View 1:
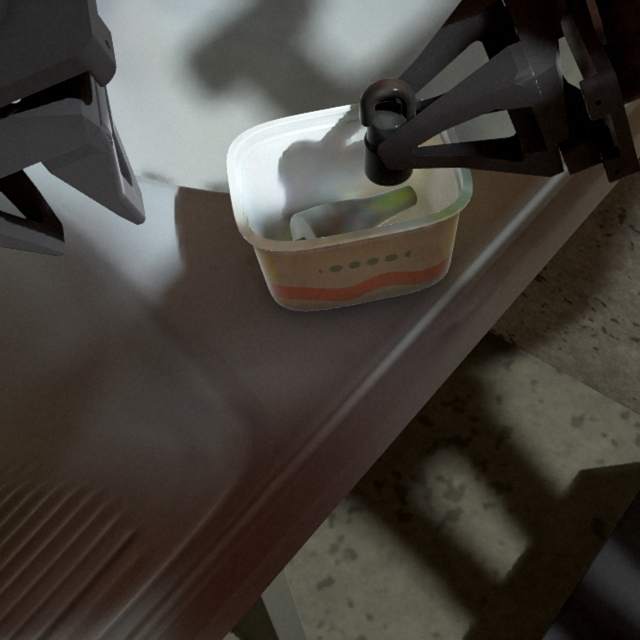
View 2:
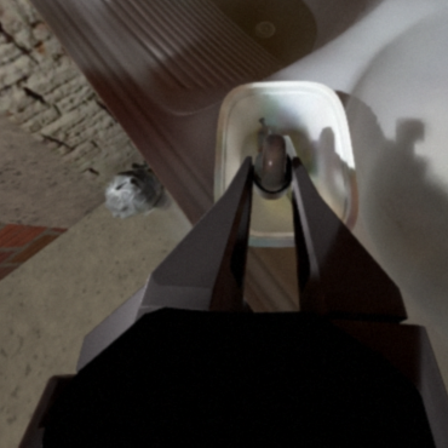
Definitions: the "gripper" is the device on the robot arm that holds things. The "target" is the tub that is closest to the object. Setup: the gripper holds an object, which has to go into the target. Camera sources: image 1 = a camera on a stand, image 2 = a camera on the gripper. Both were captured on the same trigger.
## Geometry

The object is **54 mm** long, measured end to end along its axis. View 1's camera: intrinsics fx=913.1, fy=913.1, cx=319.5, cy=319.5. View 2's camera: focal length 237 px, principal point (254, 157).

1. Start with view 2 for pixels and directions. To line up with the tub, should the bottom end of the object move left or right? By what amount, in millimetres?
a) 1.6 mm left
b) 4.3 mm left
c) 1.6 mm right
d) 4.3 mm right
d
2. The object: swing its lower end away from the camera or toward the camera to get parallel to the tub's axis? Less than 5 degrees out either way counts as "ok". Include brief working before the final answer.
If it were straight, the object would be seen about 15° from end-on
It's seen about 14° from end-on
Its rear end leans 15 - 14 = 1° toward the camera, so its lower end points away from the camera
Answer: ok
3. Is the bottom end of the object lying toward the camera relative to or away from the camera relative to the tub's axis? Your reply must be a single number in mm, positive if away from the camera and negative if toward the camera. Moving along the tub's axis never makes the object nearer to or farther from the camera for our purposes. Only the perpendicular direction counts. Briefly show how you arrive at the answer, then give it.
View 2: lower end at (271, 181), tub at (283, 153)
View 1: lower end at (388, 170), tub at (346, 168)
Let g be the gap along the axis, d the offset away from view 2's camera, and s the offset to the right in view 2
s ≈ -4.3 mm
In view 2 it looks -18.7 mm out along the axis: 0.37 g + 0.93 d + 0.03 s = -18.7
In view 1 it looks -2.6 mm out along the axis: 0.71 g + 0.06 d + 0.7 s = -2.6
Solving: g = 2.3 mm, d = -20.9 mm
Answer: -20.9
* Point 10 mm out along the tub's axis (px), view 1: (344, 153)
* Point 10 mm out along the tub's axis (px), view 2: (284, 147)
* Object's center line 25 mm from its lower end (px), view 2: (272, 170)
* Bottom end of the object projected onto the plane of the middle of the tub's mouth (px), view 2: (271, 182)
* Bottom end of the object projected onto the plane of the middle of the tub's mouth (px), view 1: (388, 173)
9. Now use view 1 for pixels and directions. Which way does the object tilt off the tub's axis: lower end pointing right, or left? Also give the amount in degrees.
1 degree left
